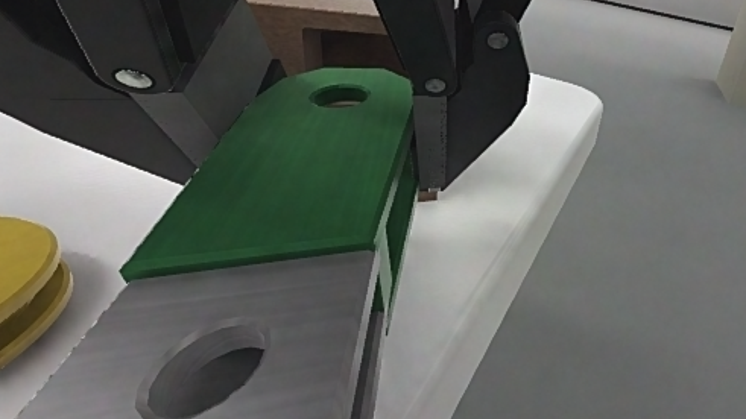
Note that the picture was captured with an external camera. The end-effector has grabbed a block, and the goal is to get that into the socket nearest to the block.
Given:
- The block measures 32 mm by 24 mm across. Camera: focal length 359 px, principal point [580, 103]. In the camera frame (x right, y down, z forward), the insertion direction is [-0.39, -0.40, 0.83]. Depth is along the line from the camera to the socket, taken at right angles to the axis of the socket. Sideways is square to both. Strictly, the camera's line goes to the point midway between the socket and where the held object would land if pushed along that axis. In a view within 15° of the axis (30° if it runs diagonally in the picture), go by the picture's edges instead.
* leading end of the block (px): [361, 107]
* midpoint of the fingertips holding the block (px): [356, 147]
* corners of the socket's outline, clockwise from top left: [301, 27], [422, 37], [420, 105], [308, 103]
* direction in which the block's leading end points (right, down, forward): [-0.30, -0.48, 0.83]
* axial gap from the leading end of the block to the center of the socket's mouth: 25 mm
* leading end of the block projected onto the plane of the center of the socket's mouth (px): [370, 77]
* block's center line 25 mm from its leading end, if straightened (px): [348, 153]
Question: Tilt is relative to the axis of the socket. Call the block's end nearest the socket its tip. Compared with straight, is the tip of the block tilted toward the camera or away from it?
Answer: The tip is tilted 6° toward the camera.
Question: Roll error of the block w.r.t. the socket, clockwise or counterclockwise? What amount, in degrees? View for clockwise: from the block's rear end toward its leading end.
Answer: 4 deg counterclockwise
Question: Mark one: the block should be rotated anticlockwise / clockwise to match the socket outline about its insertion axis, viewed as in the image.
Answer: clockwise
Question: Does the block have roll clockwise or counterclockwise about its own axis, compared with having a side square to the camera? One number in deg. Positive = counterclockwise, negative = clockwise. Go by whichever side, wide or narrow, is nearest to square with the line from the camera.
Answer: 23
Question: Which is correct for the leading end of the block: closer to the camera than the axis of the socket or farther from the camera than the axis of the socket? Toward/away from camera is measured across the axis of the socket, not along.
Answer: farther
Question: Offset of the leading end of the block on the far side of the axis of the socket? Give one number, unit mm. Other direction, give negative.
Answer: 2
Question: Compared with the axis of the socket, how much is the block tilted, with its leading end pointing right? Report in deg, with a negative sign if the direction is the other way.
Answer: 3
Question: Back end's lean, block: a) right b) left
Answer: b
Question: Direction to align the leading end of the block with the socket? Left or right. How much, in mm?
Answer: 2 mm left
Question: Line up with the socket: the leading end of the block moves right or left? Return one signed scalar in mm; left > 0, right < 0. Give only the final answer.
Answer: 2
